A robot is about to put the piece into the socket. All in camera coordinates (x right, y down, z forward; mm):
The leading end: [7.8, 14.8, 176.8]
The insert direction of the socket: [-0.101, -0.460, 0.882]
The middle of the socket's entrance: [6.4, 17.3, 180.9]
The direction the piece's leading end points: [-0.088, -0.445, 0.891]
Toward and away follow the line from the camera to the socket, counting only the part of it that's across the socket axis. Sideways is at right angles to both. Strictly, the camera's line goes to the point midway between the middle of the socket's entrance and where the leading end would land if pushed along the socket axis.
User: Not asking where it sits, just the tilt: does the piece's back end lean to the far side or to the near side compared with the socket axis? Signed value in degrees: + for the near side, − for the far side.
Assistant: 1
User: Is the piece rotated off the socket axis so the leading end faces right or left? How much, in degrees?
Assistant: 0 degrees
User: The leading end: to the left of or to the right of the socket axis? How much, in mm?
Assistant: right, 2 mm
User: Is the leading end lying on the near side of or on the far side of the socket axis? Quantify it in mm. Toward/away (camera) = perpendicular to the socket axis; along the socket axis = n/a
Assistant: near side, 4 mm
